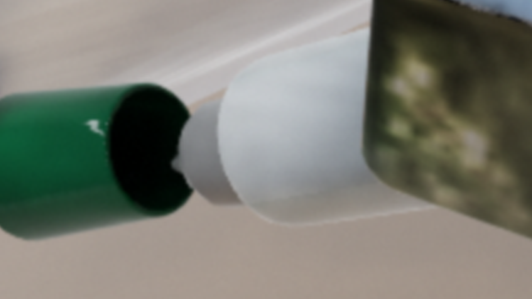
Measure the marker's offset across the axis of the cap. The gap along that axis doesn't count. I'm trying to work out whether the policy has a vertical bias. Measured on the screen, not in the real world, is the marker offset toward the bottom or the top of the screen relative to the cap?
Bottom
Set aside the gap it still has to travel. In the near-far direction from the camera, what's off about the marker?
It's too far from the camera.
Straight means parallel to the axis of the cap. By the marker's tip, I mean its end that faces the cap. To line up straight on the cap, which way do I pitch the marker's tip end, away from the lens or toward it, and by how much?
Toward the lens, 3°
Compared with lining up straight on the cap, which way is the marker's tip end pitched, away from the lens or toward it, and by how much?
Away from the lens, 3°
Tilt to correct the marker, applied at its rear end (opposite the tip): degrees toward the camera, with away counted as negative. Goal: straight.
-3°
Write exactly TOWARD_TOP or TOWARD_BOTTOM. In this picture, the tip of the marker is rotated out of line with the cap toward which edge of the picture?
TOWARD_BOTTOM
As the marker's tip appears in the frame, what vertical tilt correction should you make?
Tip tilted up
